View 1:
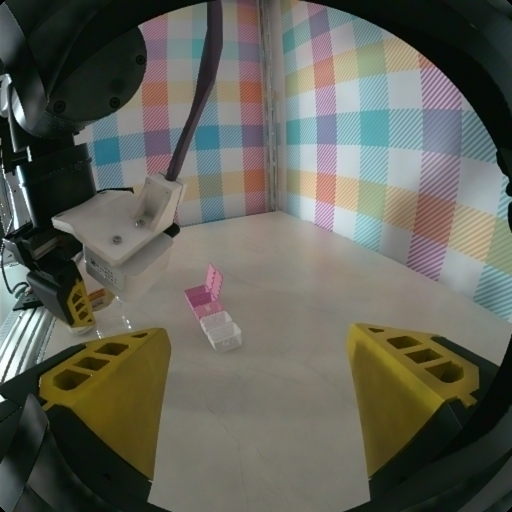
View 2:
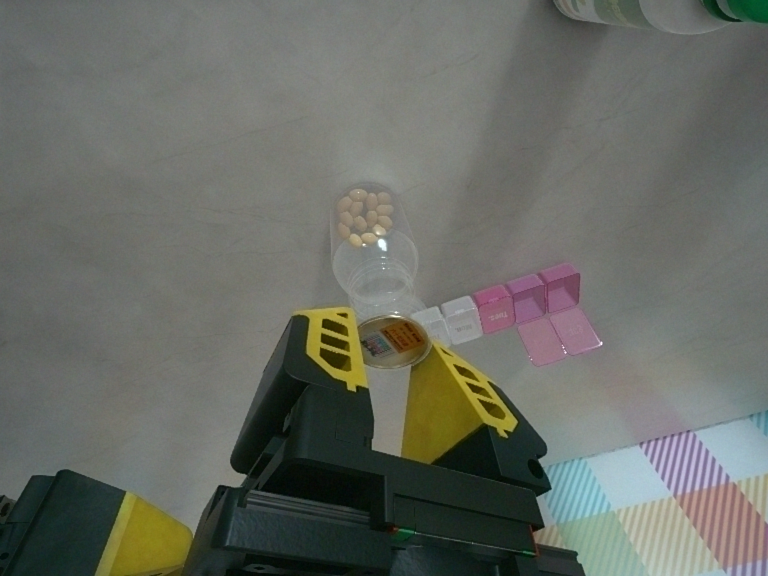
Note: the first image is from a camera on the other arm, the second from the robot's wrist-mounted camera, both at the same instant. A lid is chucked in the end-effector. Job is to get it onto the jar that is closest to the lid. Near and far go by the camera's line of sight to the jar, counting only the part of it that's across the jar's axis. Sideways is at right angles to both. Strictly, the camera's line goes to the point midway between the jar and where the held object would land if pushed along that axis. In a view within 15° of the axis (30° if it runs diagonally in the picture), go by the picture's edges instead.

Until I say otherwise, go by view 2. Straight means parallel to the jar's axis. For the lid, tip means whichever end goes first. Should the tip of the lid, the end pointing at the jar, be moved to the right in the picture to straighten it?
No
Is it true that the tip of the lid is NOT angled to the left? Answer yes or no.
yes
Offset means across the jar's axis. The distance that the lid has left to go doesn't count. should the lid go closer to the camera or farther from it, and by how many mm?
farther from the camera, 1.6 mm
